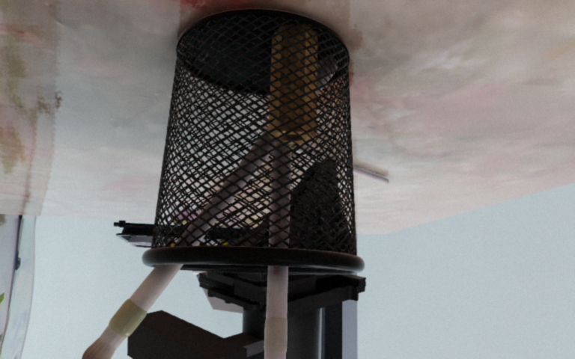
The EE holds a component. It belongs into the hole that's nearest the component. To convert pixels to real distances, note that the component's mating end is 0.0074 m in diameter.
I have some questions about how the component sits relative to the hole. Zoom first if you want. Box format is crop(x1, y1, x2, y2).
crop(240, 110, 340, 210)
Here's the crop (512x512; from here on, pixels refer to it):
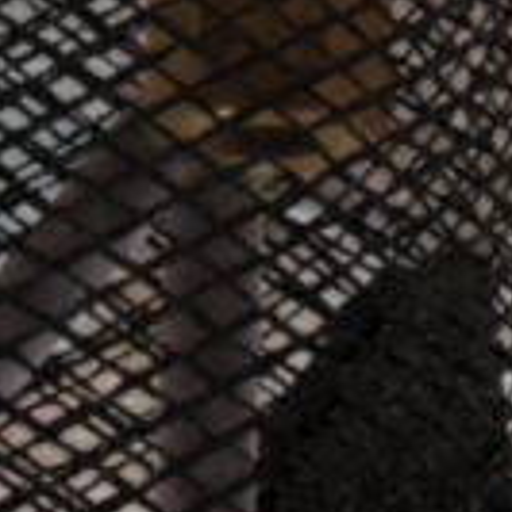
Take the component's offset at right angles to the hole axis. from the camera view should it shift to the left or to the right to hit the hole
to the right
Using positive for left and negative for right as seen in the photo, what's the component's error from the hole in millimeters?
+3.7 mm
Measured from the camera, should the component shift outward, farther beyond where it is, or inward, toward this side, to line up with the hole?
Inward
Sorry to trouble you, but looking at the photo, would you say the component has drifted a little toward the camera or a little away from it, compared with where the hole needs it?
away
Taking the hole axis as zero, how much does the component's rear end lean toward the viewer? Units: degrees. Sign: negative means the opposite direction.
+12
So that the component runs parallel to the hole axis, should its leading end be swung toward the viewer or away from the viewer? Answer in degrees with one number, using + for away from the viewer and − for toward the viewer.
-12
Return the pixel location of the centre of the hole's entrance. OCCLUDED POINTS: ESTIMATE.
(266, 143)
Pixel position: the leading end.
(216, 165)
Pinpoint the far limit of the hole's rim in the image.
(264, 159)
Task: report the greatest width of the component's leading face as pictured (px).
78
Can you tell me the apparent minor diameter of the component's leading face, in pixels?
38
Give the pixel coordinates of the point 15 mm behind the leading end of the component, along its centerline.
(210, 340)
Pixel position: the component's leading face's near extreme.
(216, 146)
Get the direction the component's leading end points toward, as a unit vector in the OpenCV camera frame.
[0.02, -0.91, 0.42]
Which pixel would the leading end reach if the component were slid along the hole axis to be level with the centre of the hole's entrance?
(216, 155)
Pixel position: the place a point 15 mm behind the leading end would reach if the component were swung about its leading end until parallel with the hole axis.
(209, 354)
